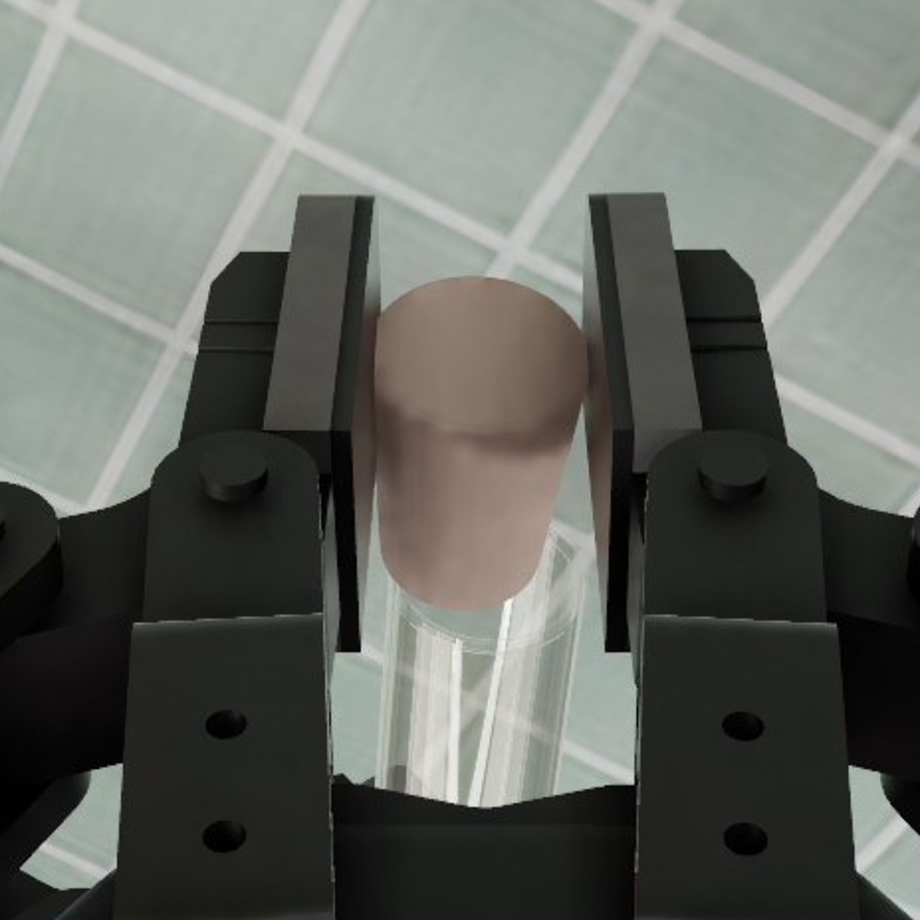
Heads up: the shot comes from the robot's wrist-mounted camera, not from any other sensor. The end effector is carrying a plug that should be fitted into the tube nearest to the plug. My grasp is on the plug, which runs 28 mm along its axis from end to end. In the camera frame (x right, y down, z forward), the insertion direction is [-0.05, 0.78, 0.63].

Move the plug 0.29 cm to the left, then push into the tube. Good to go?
No. That move goes the wrong way. Swing the plug's back end 7° away from the viewer, pivoting on its leading end. Shift the plug 0.29 cm to the right. Then guide it straight in.
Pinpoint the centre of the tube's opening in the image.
[488, 573]
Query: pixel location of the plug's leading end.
[460, 549]
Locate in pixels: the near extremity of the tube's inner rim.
[482, 636]
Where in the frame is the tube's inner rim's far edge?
[493, 513]
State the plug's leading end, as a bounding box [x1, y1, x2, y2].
[379, 488, 541, 614]
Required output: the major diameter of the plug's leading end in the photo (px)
163 px
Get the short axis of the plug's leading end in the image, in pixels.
126 px
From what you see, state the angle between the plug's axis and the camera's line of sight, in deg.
39°
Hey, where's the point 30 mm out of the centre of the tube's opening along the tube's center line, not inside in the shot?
[513, 331]
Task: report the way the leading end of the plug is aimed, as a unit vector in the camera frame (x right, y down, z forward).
[-0.04, 0.70, 0.71]
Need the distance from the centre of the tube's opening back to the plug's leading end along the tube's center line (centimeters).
0.24 cm
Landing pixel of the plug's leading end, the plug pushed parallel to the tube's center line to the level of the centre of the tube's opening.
[458, 567]
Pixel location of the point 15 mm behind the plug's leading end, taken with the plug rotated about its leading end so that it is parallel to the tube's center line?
[471, 432]
